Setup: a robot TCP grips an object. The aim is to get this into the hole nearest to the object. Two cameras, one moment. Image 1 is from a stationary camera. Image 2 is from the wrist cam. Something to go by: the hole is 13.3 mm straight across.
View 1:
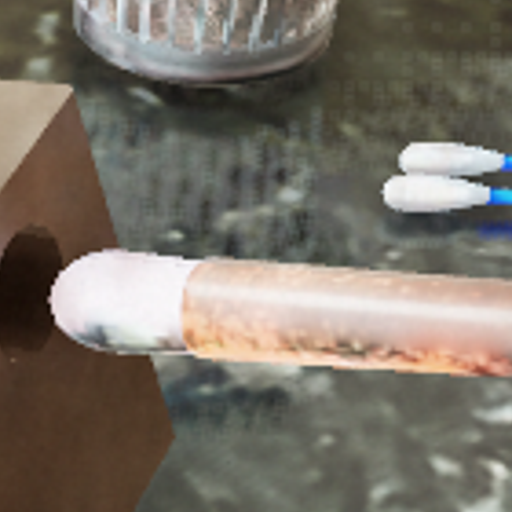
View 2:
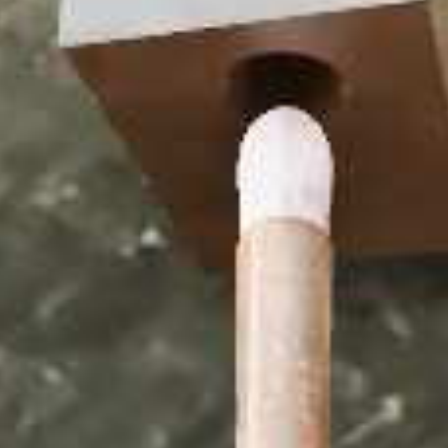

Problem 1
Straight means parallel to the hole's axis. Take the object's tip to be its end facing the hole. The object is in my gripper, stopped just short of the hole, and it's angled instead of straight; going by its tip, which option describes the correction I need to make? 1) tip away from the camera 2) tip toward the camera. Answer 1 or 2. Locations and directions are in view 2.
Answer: 2
